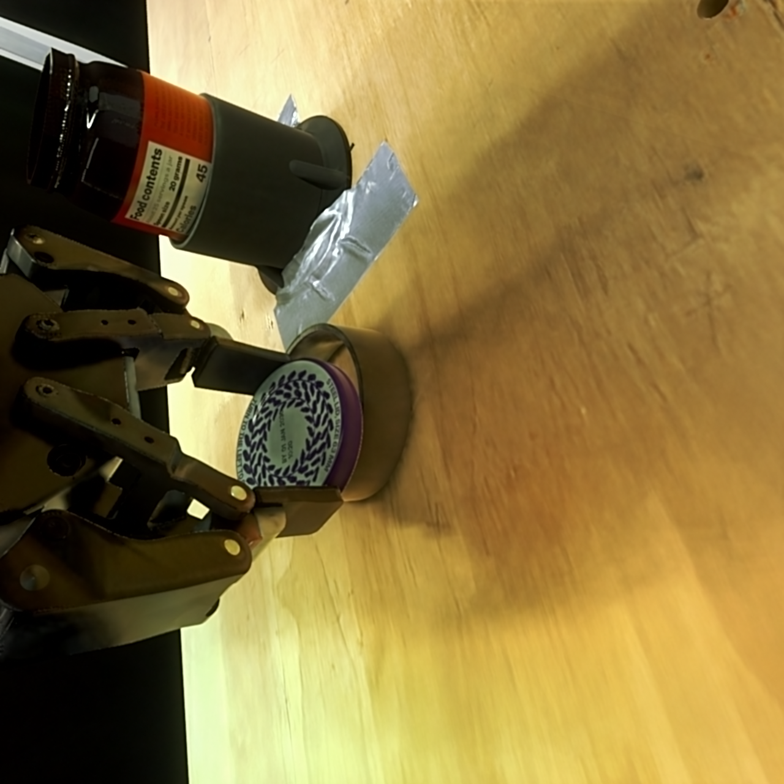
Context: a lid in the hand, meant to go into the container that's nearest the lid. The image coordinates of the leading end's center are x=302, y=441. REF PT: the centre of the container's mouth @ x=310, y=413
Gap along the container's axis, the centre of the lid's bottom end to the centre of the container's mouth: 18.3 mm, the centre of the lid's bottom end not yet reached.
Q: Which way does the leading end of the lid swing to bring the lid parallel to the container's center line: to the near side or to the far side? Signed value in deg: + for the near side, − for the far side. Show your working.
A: Leading end at x=302, y=441
10 mm back along its center line: x=283, y=436
If it were straight, that would be at x=280, y=440
The difference has a component of 1.9 px to the near side
At about 1.26 px/mm, that's 1.9 / 1.26 = 1.5 mm
Its rear end leans asin(1.5 / 10) = 9° that way, so its leading end points to the far side
Final answer: 9
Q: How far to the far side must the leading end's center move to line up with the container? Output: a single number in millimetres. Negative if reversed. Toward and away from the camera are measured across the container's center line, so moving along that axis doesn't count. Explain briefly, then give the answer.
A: Leading end at x=302, y=441, container at x=310, y=413
Gap along the axis ≈ 18.3 mm
Pushed straight in, it lands at x=340, y=443
Its miss has a component of 32.0 px to the near side
Scale that way ≈ 1.24 px/mm
Offset = 32.0 / 1.24 = 25.8 mm
Final answer: 25.8
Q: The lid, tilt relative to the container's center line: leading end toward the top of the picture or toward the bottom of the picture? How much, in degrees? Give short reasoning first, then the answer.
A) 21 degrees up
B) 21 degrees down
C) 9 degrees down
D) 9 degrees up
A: Leading end at x=302, y=441
10 mm back along its center line: x=283, y=436
If it were straight, that would be at x=280, y=440
The difference has a component of 4.2 px toward the top of the picture
At about 2.59 px/mm, that's 4.2 / 2.59 = 1.6 mm
Its rear end leans asin(1.6 / 10) = 9° that way, so its leading end points toward the bottom of the picture
Final answer: C
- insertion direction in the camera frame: [0.77, 0.10, 0.63]
